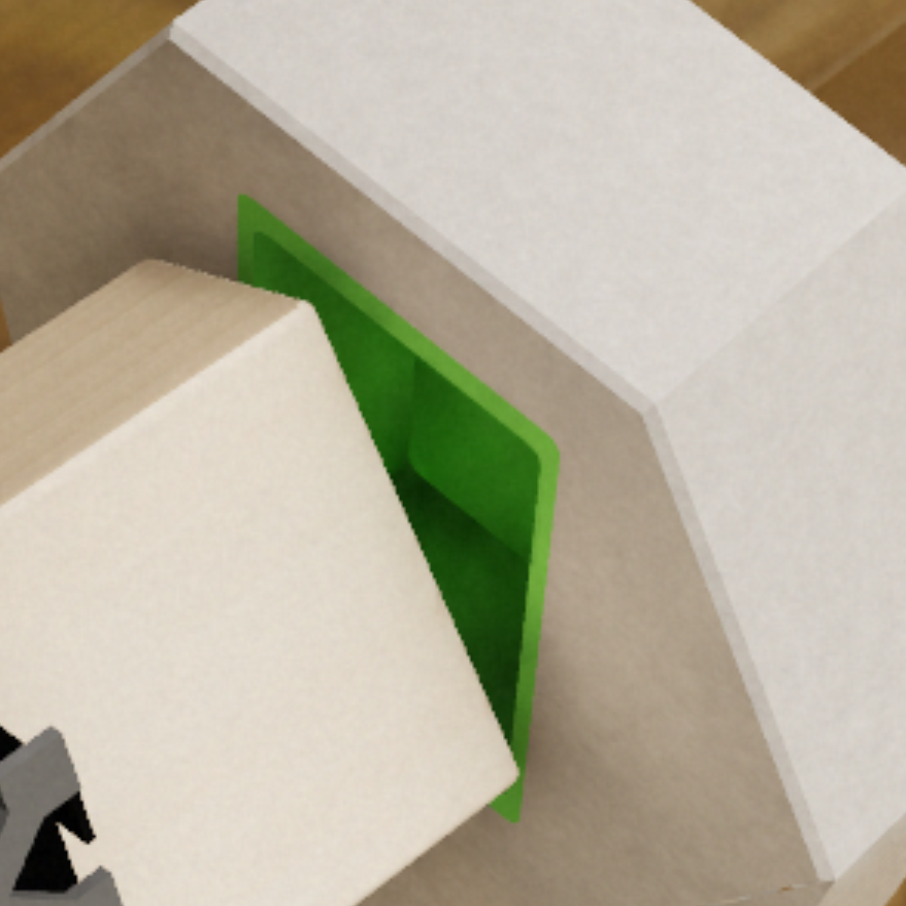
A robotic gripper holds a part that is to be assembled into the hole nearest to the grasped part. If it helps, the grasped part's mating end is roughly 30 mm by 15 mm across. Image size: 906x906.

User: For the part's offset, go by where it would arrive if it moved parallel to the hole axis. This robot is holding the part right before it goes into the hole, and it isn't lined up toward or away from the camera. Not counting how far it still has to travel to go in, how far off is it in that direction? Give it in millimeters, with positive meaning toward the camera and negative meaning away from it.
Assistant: +2.2 mm
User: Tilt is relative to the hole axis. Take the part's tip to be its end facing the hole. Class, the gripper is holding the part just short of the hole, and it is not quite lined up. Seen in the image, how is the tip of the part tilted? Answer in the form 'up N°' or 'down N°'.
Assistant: down 3.9°
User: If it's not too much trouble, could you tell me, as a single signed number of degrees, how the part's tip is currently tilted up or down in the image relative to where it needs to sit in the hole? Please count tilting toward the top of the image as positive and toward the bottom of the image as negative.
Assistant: -3.9°
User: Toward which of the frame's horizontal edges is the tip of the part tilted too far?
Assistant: Toward the bottom edge
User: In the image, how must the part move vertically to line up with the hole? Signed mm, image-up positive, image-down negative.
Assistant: -1.9 mm
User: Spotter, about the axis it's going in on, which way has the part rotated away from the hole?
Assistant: Counterclockwise
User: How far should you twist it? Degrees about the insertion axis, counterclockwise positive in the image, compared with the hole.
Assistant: -35.3
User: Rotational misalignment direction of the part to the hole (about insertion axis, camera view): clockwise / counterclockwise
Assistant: counterclockwise
